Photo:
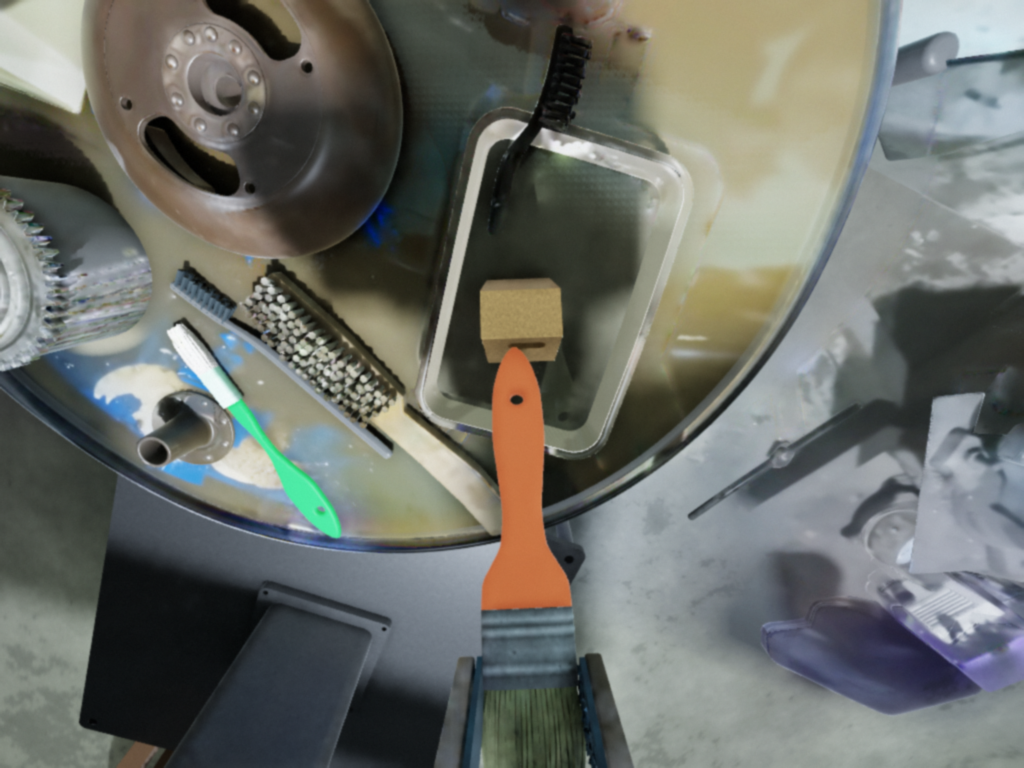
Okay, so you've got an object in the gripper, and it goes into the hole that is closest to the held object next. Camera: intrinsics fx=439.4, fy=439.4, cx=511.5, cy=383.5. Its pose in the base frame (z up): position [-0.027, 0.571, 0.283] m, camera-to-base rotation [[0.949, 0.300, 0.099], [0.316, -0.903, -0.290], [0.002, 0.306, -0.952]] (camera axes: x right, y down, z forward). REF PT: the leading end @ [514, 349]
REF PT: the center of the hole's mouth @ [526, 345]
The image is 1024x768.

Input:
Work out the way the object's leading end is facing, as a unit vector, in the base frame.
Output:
[-0.28, 0.71, -0.64]
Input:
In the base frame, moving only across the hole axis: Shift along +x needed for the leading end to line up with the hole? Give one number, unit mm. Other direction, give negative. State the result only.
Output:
5.7
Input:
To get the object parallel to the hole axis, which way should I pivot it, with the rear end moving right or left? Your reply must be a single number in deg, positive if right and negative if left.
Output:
-0.8
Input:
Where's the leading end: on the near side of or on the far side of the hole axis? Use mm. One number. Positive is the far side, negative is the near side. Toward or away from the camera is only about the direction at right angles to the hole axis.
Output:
0.3
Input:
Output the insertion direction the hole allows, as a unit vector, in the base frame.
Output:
[-0.31, 0.82, -0.48]
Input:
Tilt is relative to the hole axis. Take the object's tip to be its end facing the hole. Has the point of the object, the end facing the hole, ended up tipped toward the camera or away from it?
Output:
Away from it
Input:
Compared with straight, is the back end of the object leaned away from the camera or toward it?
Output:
Toward the camera
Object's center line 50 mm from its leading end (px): [519, 451]
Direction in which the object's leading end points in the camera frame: [-0.04, -0.93, 0.37]
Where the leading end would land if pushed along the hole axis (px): [514, 346]
